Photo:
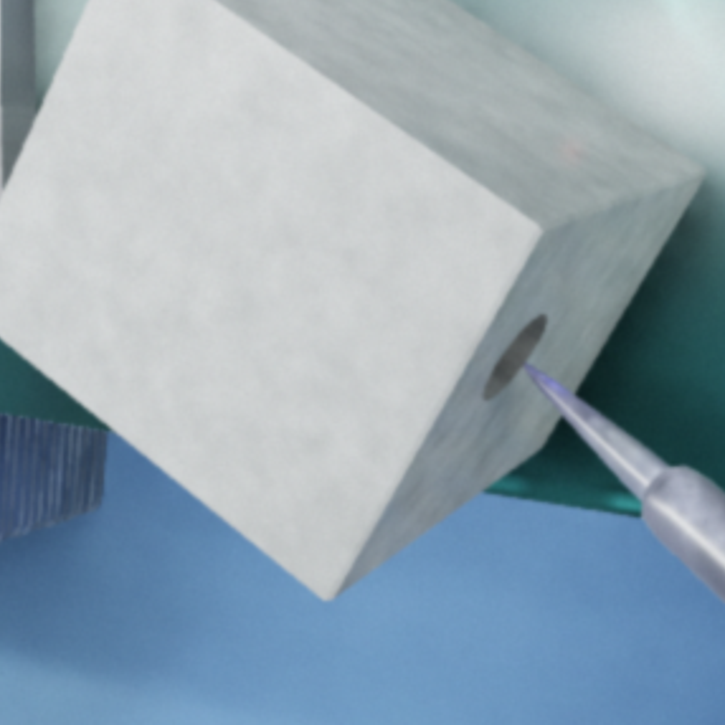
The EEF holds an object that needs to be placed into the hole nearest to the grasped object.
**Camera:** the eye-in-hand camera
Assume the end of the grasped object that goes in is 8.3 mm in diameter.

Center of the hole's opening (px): (515, 357)
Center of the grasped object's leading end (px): (524, 364)
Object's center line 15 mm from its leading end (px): (618, 449)
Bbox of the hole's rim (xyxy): [482, 314, 547, 400]
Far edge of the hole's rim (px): (524, 363)
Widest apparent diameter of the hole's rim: 105 px
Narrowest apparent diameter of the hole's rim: 23 px
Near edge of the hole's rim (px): (505, 350)
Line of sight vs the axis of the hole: 77°
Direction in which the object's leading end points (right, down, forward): [-0.70, -0.54, 0.47]
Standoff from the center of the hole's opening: 1 mm
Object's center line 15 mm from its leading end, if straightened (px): (633, 444)
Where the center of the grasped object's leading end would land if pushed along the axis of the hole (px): (515, 358)

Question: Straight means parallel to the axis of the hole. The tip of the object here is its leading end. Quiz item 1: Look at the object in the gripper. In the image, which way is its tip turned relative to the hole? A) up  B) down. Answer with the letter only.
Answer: A

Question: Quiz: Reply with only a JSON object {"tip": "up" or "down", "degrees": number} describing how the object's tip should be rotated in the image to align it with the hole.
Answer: {"tip": "down", "degrees": 5}

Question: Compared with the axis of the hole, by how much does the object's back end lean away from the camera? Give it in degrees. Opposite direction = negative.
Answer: -14

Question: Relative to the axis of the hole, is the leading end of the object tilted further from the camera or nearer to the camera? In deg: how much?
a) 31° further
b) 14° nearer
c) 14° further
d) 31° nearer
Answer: c
